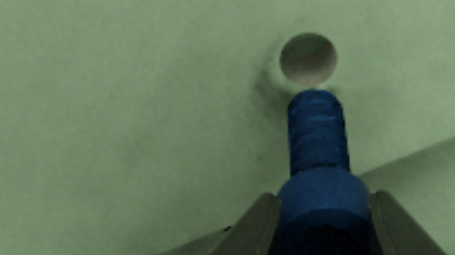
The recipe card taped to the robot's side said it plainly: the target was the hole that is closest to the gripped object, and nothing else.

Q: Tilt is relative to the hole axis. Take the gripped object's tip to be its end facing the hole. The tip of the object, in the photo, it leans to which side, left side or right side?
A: right

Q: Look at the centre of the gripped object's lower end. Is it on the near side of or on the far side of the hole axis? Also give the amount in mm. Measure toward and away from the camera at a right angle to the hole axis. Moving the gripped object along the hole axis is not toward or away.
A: far side, 1.6 mm

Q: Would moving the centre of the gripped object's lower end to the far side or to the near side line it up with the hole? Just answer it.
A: near side

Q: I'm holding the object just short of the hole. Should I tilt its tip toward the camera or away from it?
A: Away from the camera.

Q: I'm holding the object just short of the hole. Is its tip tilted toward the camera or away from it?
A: Toward the camera.
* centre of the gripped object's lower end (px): (315, 111)
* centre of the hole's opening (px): (308, 60)
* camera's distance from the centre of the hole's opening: 17.2 cm
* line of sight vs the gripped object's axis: 36°
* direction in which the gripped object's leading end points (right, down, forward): [-0.05, -0.54, 0.84]
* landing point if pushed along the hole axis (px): (308, 69)
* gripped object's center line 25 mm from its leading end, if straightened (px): (329, 196)
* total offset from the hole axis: 1.6 mm
